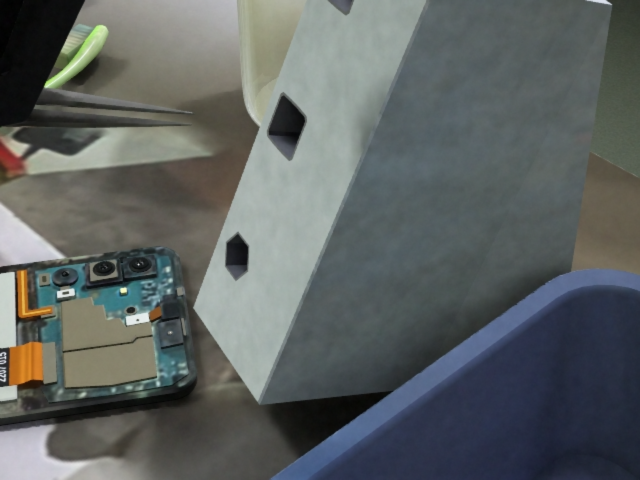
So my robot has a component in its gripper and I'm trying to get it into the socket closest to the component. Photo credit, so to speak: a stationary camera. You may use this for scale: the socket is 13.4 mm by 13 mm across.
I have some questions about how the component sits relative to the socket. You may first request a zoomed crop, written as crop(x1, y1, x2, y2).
crop(40, 0, 390, 350)
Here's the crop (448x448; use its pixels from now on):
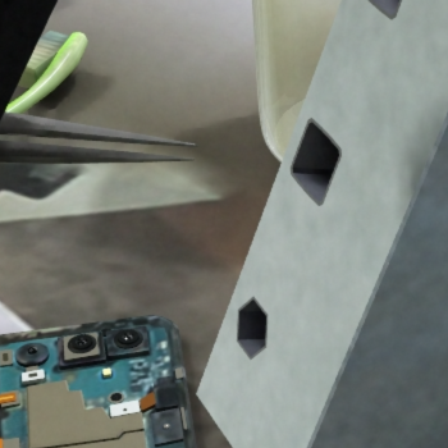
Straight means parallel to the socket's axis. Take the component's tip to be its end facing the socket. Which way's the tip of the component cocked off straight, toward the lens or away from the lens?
Away
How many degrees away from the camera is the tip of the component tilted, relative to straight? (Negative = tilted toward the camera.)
2.6°
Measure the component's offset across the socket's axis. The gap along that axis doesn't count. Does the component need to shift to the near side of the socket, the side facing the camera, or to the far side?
far
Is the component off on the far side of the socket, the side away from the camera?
No
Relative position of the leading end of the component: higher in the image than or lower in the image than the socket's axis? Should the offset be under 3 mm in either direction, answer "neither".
neither
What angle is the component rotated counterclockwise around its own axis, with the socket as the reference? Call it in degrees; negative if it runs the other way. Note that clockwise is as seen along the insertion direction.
5.2
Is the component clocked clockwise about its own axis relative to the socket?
no
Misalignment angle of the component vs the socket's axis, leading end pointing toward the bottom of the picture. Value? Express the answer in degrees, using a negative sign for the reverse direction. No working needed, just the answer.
0.7
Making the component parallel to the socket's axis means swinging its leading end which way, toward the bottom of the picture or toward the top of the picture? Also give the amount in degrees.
0.7° up
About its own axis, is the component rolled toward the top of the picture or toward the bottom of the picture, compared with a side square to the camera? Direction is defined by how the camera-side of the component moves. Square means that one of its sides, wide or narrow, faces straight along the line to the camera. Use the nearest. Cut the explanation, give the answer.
down
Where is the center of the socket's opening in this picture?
(315, 161)
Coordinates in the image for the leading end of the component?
(195, 152)
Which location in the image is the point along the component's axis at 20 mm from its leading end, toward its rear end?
(106, 145)
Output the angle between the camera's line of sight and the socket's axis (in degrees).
55.1
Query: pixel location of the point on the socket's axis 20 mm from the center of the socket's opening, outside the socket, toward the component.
(234, 156)
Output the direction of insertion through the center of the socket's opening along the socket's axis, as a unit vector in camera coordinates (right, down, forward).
[0.80, -0.01, 0.60]
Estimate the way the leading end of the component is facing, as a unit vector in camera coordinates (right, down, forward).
[0.77, 0.00, 0.63]
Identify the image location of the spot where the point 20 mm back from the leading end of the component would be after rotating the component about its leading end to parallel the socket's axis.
(104, 146)
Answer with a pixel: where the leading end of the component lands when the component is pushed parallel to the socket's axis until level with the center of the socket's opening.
(322, 160)
